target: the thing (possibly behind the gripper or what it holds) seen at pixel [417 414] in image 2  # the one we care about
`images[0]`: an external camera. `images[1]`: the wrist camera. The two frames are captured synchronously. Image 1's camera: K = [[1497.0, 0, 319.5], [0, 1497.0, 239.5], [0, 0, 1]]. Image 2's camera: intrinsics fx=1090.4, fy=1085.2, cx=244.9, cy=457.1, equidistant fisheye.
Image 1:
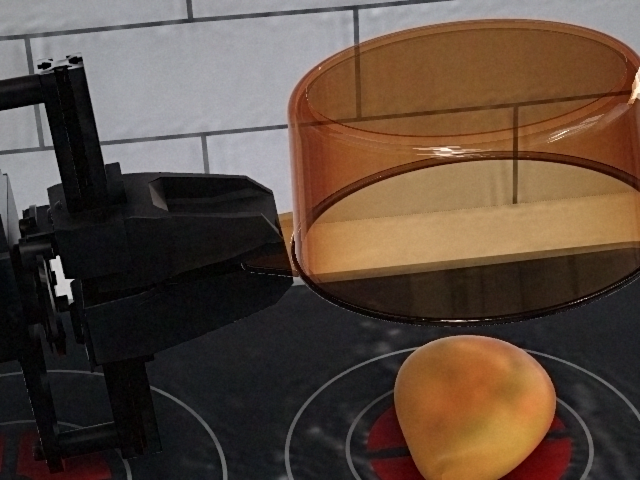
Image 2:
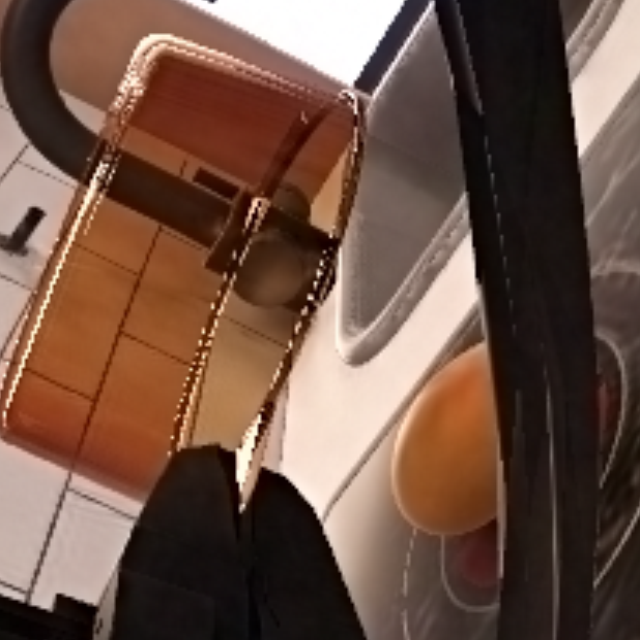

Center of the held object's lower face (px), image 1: (478, 233)
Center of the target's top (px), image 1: (464, 357)
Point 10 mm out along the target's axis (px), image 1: (464, 322)
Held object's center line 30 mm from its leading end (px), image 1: (467, 109)
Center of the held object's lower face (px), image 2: (260, 306)
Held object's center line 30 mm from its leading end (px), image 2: (106, 246)
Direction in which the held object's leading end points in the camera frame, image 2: [0.91, 0.34, 0.23]
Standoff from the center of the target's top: 36.1 mm
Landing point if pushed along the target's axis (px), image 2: (428, 392)
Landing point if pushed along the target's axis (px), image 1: (478, 365)
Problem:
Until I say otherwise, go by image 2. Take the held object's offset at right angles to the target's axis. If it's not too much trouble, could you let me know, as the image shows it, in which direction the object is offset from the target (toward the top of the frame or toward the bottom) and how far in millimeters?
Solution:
Toward the top of the frame, 4.7 mm
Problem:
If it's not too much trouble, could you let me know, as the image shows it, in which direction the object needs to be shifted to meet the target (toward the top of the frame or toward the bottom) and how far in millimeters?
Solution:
Toward the bottom of the frame, 4.7 mm
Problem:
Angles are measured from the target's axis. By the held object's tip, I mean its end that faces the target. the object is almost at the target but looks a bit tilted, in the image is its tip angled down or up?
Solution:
its tip is angled up.
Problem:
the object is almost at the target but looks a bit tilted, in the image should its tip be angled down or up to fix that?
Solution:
its tip should be angled down.
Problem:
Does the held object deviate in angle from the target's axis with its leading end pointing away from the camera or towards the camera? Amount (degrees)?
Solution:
Away, 1.5°
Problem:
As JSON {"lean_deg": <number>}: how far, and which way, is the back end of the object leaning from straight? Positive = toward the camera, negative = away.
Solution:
{"lean_deg": 1.5}
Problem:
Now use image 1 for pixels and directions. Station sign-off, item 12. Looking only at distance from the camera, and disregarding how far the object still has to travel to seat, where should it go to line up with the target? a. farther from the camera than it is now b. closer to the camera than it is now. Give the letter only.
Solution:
a
